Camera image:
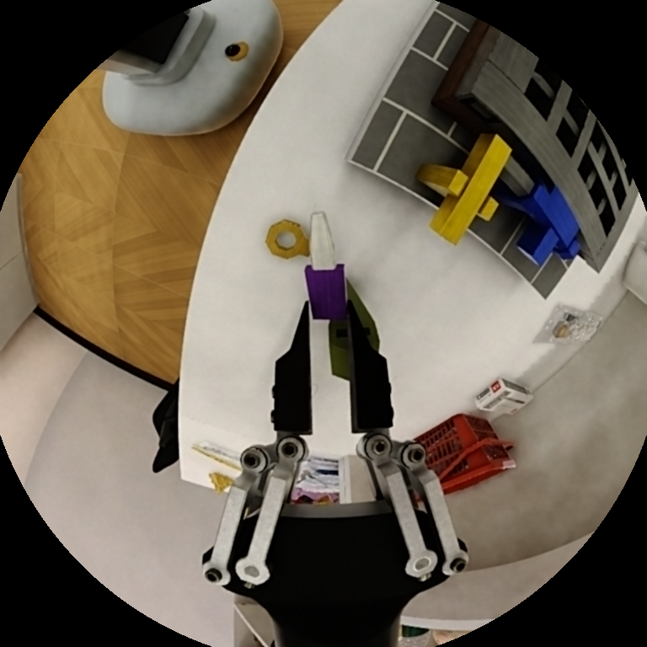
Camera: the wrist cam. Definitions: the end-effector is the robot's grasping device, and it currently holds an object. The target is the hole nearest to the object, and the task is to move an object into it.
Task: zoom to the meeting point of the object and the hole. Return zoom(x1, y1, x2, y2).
zoom(200, 160, 420, 380)
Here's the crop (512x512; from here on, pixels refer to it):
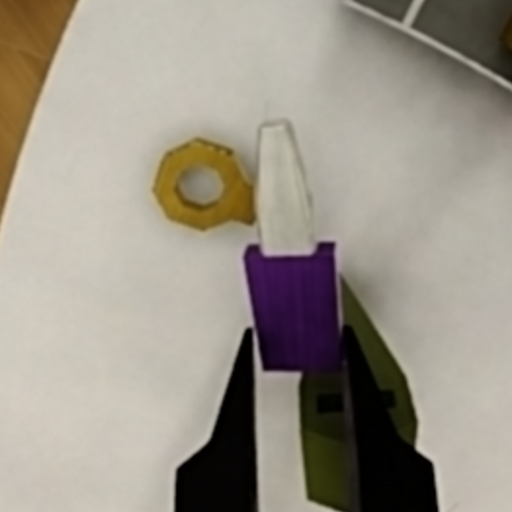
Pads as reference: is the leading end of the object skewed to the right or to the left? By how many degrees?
right, 6 deg
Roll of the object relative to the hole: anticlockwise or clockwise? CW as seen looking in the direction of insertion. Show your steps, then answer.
Across its leading end, its midline runs from (264, 365) to (343, 365)
Matched to the hole, that would run from (263, 368) to (342, 361)
So it's rolled about 8° clockwise
Final answer: clockwise
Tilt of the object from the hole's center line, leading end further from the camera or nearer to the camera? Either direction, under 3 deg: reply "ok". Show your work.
Leading end at (303, 365)
50 mm back along its center line: (275, 132)
If it were straight, that would be at (281, 130)
The difference has a component of 1.4 px nearer to the camera
At about 1.51 px/mm, that's 1.4 / 1.51 = 0.9 mm
Its rear end leans asin(0.9 / 50) = 1° that way, so its leading end points further from the camera
Final answer: ok
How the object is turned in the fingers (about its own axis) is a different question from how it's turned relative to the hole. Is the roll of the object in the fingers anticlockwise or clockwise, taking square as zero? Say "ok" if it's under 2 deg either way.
clockwise
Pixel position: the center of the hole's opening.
(356, 401)
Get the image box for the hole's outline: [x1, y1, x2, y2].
[316, 389, 397, 413]
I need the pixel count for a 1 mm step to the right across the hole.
4.4
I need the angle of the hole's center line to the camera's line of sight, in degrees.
47 deg
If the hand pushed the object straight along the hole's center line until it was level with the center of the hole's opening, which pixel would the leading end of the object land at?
(306, 405)
